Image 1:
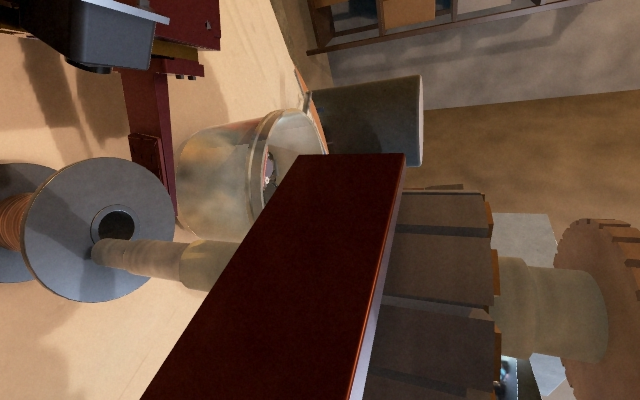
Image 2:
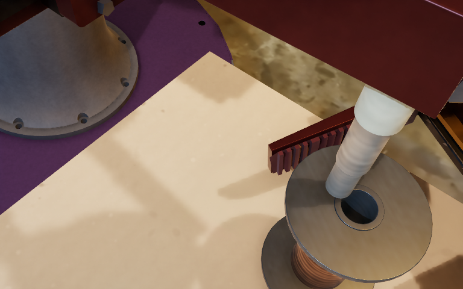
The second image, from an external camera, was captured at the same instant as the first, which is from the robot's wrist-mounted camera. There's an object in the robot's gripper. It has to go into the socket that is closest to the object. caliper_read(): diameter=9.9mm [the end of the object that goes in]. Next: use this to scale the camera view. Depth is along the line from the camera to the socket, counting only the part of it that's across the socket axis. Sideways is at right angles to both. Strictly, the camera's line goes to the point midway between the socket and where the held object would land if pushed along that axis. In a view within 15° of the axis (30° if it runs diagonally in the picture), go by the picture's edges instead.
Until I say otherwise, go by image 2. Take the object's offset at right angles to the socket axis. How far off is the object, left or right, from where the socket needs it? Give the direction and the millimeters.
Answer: 10.1 mm left

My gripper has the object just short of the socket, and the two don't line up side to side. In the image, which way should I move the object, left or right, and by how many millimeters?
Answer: Right, 10.1 mm
